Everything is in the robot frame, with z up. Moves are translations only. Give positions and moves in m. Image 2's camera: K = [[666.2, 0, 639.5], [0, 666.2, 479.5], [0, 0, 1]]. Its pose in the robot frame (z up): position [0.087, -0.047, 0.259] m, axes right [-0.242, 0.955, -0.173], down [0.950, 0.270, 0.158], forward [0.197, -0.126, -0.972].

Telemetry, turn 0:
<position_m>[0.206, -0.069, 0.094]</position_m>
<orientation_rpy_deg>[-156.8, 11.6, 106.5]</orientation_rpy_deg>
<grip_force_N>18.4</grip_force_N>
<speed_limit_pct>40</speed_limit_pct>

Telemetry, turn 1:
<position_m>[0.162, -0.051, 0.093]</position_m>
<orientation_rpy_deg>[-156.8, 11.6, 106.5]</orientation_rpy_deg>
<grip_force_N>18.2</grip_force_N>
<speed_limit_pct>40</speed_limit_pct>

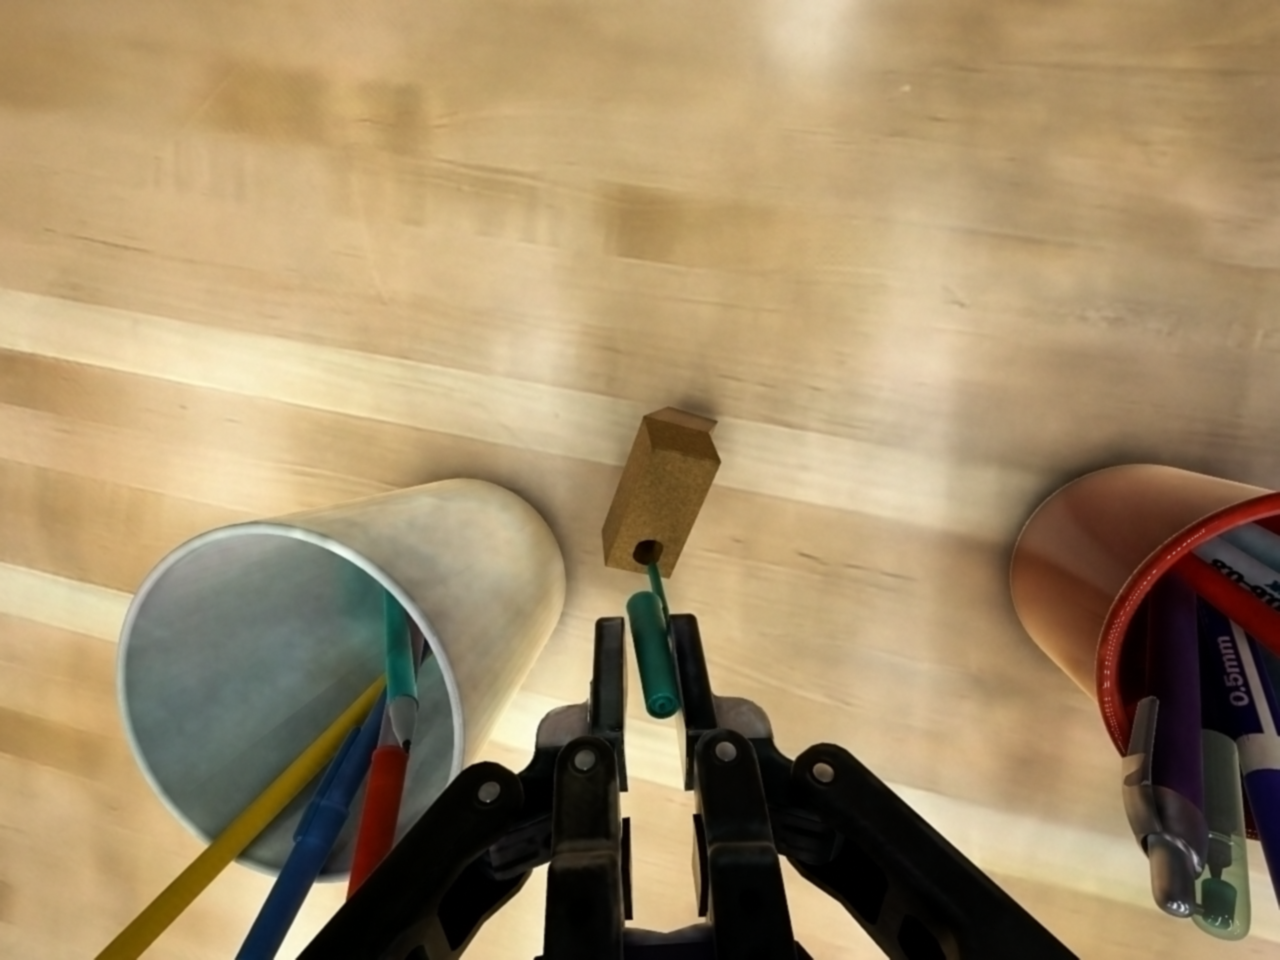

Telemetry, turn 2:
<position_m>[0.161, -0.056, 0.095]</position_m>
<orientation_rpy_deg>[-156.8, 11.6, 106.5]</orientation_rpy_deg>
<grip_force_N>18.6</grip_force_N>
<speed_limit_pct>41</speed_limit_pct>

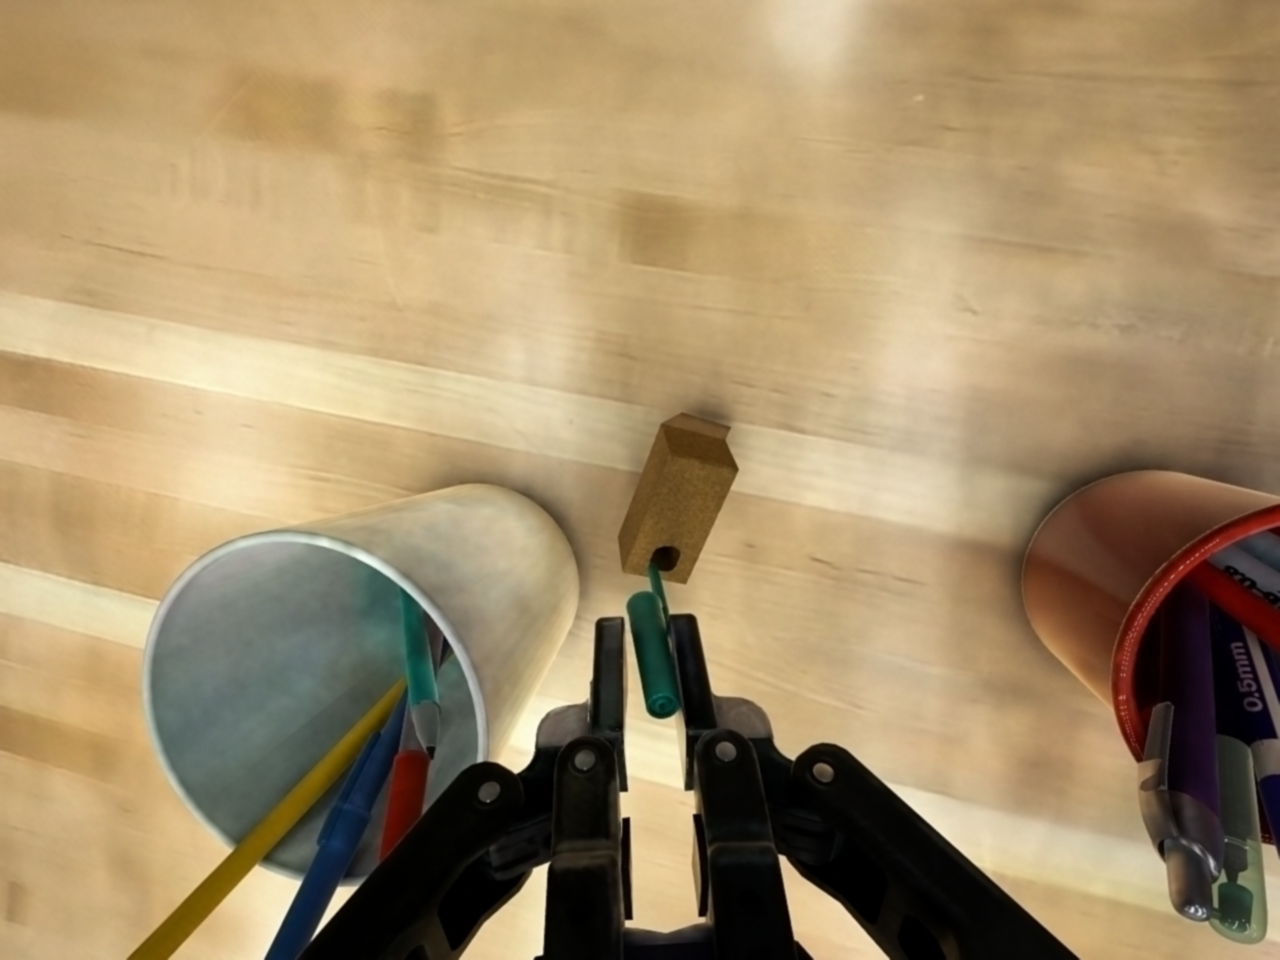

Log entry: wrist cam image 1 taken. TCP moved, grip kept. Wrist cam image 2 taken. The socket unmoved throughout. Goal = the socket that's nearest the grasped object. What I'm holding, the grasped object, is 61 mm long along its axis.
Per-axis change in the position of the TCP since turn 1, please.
[-0.001, -0.005, 0.002]
